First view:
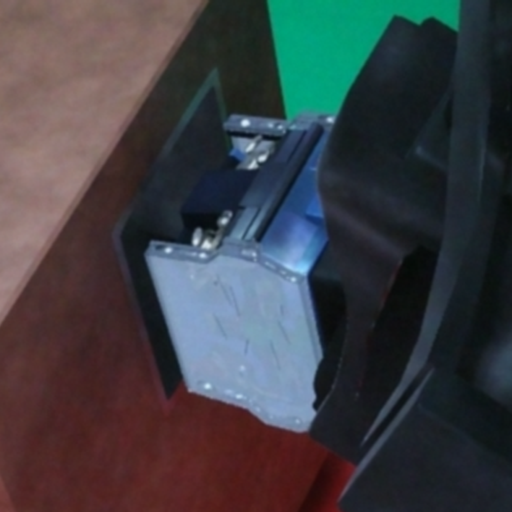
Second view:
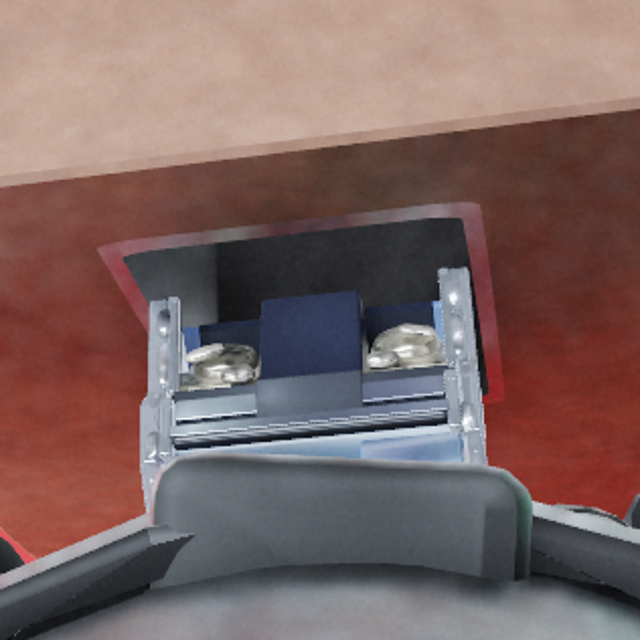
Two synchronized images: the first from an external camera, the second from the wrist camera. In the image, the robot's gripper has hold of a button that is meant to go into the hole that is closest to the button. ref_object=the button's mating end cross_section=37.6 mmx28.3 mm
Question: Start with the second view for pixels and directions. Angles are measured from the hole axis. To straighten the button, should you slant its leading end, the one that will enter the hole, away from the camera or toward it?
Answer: toward
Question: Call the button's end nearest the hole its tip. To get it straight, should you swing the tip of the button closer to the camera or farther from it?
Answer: closer
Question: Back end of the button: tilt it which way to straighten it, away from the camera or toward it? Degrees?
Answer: Away from the camera, 4°
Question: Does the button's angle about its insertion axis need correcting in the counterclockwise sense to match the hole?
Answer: Yes.
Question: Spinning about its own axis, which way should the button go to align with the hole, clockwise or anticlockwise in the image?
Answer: It should go anticlockwise.
